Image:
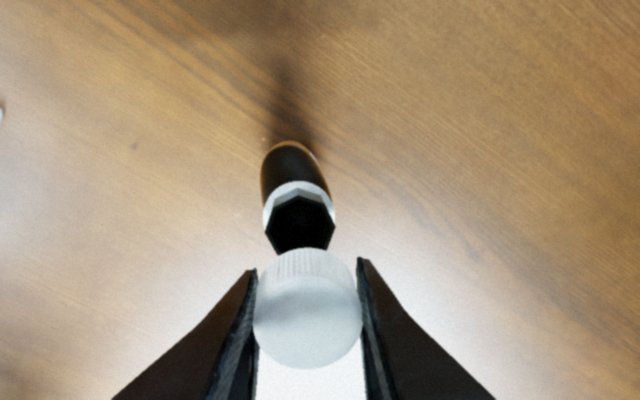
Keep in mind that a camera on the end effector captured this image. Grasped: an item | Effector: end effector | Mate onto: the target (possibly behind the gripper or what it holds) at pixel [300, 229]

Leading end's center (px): (306, 292)
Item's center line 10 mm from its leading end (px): (307, 311)
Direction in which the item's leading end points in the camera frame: [-0.08, -0.27, 0.96]
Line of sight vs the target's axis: 19°
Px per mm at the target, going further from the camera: 2.7
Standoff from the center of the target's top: 18.1 mm
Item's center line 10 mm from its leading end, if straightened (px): (308, 310)
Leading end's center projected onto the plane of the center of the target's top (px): (304, 267)
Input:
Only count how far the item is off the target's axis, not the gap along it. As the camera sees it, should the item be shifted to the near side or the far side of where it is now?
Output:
the near side
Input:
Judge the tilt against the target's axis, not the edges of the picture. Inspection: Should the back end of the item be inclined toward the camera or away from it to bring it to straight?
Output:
The back end should be inclined 2° toward the camera.
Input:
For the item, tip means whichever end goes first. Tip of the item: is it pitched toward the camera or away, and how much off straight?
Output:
Toward, 2°
